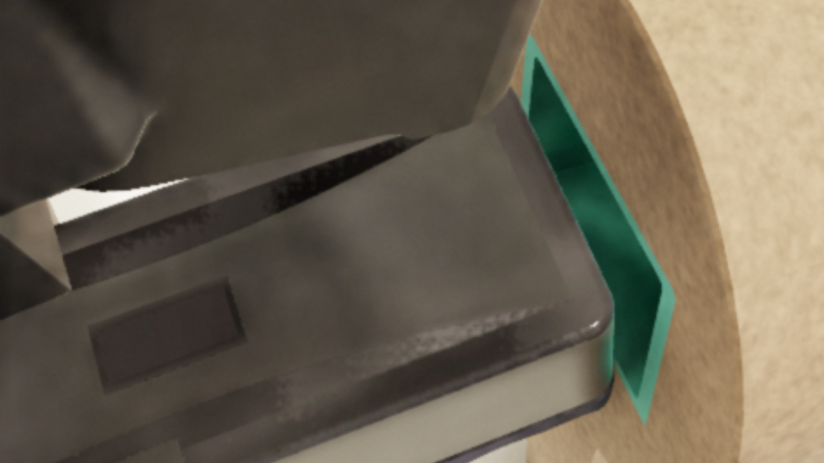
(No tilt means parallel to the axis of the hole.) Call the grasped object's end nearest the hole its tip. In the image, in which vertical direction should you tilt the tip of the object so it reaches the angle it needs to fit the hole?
Down
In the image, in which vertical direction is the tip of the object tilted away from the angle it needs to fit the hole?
Up
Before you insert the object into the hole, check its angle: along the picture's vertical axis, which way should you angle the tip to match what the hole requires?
Down
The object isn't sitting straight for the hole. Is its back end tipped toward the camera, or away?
Away
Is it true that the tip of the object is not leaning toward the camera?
No
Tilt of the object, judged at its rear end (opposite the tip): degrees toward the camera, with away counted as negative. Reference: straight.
-8°
